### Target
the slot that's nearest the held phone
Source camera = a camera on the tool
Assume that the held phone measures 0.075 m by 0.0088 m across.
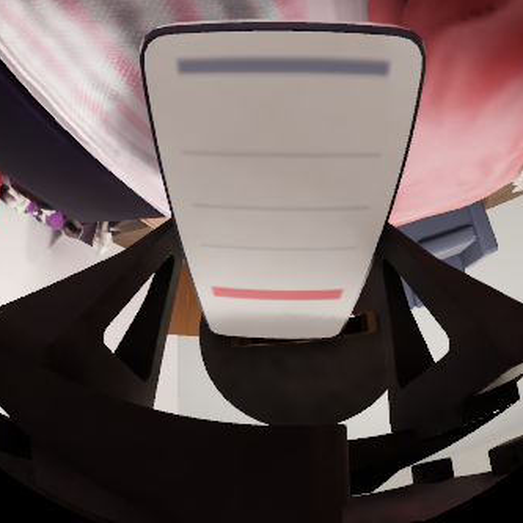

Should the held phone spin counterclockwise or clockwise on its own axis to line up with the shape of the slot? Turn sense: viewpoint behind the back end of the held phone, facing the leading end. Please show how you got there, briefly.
Across its leading end, its midline runs from (216, 328) to (333, 331)
Matched to the slot, that would run from (215, 332) to (333, 328)
So it's rolled about 4° clockwise
Final answer: counterclockwise

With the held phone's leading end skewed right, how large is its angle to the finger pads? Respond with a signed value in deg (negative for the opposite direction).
0

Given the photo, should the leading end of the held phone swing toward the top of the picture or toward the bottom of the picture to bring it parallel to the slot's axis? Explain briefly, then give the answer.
Leading end at (275, 332)
50 mm back along its center line: (277, 291)
If it were straight, that would be at (256, 333)
The difference has a component of 43.0 px toward the top of the picture
At about 2.15 px/mm, that's 43.0 / 2.15 = 20.0 mm
Its back end leans asin(20.0 / 50) = 24° that way, so its leading end points toward the bottom of the picture
Final answer: up

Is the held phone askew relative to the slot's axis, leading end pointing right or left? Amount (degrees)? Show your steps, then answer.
Leading end at (275, 332)
50 mm back along its center line: (277, 291)
If it were straight, that would be at (256, 333)
The difference has a component of 18.8 px right
At about 2.27 px/mm, that's 18.8 / 2.27 = 8.3 mm
Its back end leans asin(8.3 / 50) = 10° that way, so its leading end points left
Final answer: left, 10°
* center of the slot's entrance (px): (302, 332)
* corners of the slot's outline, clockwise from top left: (237, 326), (366, 312), (369, 332), (238, 345)
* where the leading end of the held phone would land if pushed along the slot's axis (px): (277, 332)
